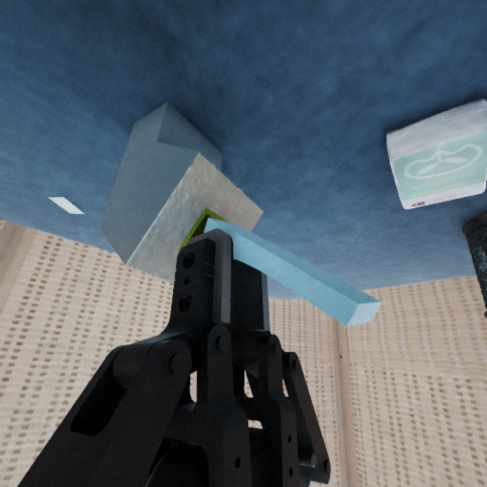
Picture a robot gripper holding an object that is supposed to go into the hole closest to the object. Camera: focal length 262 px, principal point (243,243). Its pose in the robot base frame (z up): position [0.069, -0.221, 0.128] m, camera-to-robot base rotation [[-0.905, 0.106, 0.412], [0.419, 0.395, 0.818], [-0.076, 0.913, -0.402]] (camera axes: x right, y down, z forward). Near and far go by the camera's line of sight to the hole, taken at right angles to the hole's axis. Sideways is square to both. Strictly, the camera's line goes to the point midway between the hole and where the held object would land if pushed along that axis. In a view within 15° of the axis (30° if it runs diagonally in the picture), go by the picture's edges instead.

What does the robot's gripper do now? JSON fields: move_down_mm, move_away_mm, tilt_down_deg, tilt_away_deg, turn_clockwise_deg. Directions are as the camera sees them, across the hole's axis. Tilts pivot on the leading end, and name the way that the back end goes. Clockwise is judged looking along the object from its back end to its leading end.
{"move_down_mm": 2.3, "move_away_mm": 6.5, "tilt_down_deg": 1, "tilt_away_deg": -1, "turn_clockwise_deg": 14}

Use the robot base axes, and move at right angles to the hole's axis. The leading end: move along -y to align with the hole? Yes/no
No

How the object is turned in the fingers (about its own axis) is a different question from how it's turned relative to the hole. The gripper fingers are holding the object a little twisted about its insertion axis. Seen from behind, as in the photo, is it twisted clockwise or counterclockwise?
Counterclockwise

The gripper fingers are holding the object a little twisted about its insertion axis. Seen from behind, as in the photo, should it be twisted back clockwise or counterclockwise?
Clockwise

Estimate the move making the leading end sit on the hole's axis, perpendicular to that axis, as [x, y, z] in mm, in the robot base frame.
[0.1, 6.5, 2.3]

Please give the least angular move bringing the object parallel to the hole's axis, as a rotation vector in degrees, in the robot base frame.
[0, 1, 1]
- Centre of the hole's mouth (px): (211,239)
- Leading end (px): (217,238)
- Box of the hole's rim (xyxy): [182, 210, 235, 265]
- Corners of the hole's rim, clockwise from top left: (207,210), (235,230), (213,265), (182,249)
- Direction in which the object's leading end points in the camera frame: [-0.63, -0.35, 0.70]
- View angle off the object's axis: 40°
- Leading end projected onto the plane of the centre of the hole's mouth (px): (205,230)
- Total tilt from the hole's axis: 2°
